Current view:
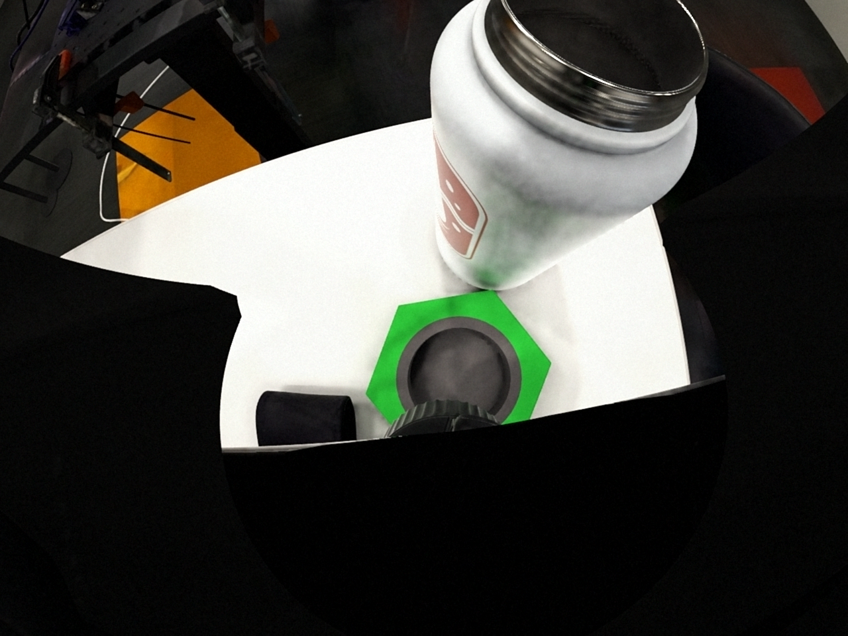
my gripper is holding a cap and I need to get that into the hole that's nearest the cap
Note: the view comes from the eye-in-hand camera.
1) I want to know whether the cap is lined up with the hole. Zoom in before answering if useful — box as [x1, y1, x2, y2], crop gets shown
[300, 280, 580, 560]
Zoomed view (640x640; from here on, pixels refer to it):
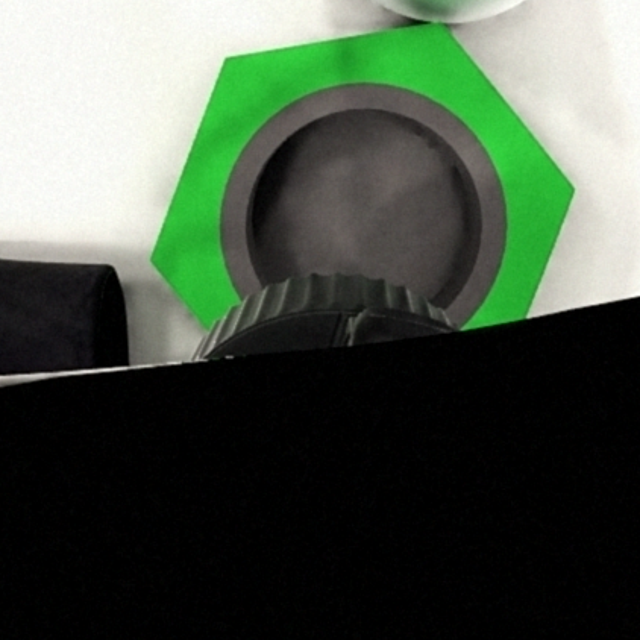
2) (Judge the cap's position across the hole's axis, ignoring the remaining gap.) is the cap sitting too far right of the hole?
no
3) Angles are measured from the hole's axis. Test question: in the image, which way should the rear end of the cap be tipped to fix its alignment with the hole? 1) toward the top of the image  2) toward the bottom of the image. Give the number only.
1
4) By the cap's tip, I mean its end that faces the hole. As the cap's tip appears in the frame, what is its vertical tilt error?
Tip tilted up
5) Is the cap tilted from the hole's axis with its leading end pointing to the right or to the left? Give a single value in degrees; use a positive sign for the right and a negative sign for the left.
1.1
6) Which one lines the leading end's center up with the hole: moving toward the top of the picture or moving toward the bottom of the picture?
Up
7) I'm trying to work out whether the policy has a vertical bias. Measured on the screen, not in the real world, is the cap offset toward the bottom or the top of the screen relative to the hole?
Bottom
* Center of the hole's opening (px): [364, 227]
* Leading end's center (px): [334, 415]
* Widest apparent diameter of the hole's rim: 237 px
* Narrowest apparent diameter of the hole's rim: 232 px
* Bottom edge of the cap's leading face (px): [332, 538]
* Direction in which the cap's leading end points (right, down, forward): [0.06, -0.12, 0.99]
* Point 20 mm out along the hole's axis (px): [367, 236]
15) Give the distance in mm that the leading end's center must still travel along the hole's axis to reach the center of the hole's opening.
Unclear from nearly end-on: about 58 to 85 mm. A look from the side would settle it.
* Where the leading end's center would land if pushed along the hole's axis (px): [331, 338]
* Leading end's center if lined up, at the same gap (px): [379, 267]
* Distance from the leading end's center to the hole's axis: 34.9 mm
